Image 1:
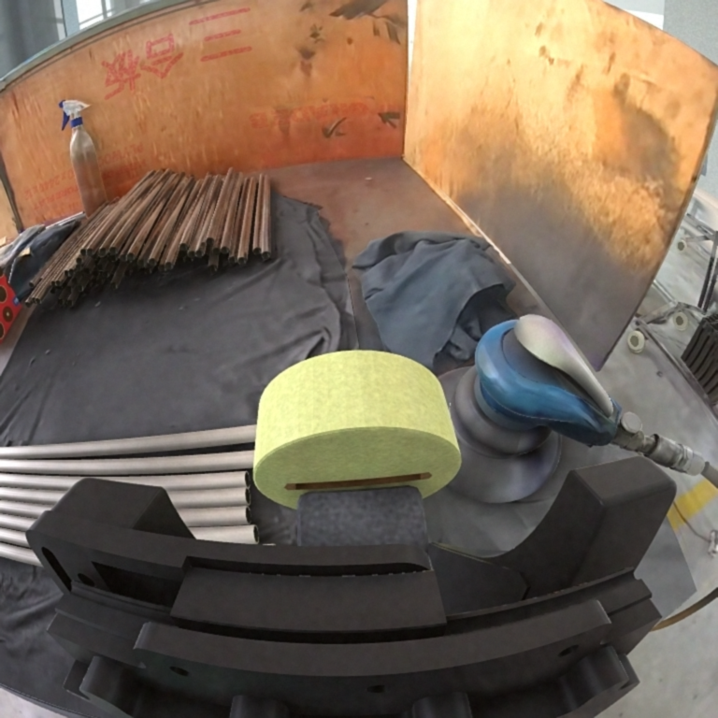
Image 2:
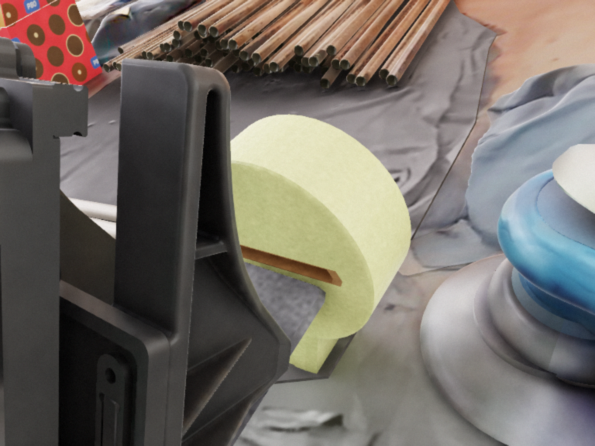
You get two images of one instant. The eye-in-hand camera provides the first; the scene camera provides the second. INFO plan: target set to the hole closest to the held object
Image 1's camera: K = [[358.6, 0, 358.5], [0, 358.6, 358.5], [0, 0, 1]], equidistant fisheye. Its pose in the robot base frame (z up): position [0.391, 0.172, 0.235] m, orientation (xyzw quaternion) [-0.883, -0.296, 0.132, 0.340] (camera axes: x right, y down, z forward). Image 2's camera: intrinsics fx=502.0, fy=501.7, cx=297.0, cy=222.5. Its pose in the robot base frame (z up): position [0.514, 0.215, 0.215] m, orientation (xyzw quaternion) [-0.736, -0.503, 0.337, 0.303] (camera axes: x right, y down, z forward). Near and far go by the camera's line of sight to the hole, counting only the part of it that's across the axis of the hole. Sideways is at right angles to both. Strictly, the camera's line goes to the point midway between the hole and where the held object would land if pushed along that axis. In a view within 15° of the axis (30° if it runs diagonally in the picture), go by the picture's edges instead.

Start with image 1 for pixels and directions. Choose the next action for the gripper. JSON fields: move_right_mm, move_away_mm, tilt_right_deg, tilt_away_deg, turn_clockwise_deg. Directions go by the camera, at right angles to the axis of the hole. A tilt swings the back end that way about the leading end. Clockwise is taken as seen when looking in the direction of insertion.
{"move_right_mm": 0.1, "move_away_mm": -6.2, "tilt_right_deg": 1, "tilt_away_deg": -5, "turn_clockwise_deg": -1}
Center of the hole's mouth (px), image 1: (358, 482)
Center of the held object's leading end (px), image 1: (358, 488)
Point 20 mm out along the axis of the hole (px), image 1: (362, 523)
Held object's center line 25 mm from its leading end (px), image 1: (363, 539)
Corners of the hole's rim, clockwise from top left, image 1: (291, 483), (425, 473), (422, 479), (294, 489)
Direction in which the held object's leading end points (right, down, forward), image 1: [-0.07, -0.79, 0.61]
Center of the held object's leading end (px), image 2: (271, 270)
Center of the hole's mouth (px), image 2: (269, 259)
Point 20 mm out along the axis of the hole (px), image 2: (242, 290)
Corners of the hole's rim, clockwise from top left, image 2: (212, 237), (331, 271), (333, 283), (217, 249)
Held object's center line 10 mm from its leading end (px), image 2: (259, 287)
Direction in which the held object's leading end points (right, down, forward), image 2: [0.51, -0.66, 0.56]
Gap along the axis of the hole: 0.6 mm
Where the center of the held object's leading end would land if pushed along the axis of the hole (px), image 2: (272, 269)
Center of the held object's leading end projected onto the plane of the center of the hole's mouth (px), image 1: (358, 487)
